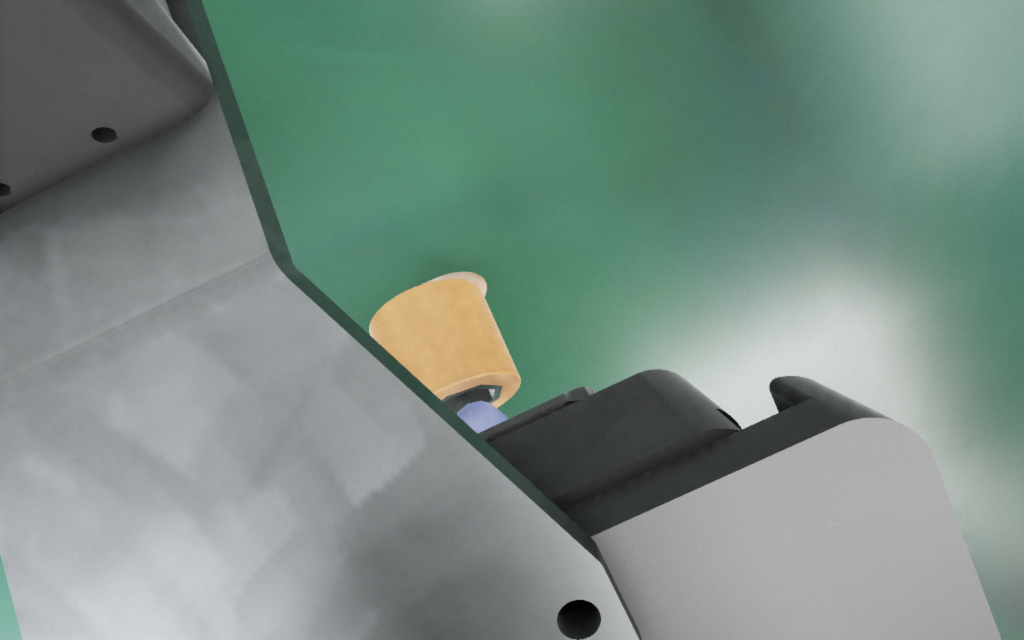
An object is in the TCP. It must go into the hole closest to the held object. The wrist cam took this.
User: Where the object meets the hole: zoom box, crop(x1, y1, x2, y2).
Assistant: crop(400, 320, 550, 470)
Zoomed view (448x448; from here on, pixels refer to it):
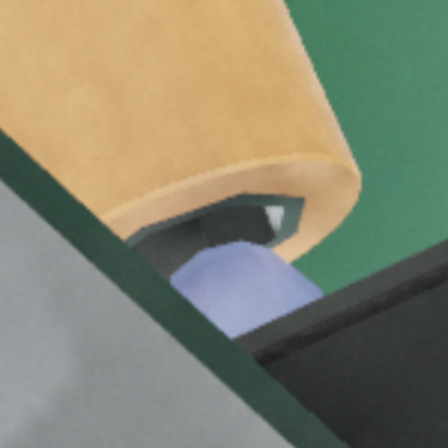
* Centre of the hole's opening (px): (188, 255)
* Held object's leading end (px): (222, 273)
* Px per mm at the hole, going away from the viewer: 3.4
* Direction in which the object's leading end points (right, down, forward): [-0.31, -0.72, 0.61]
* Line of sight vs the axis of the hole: 72 deg
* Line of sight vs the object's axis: 59 deg
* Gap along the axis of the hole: 0.34 cm
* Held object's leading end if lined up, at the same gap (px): (201, 288)
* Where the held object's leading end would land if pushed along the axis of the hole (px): (208, 240)
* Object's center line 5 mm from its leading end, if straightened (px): (241, 323)
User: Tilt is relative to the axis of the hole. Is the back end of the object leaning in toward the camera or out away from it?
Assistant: toward
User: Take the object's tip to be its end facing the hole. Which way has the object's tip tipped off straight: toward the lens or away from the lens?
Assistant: Away from the lens, by 14°.
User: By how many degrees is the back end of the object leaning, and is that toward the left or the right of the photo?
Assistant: 3°, toward the left.
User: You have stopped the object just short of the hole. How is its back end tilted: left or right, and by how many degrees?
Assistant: Left, 3°
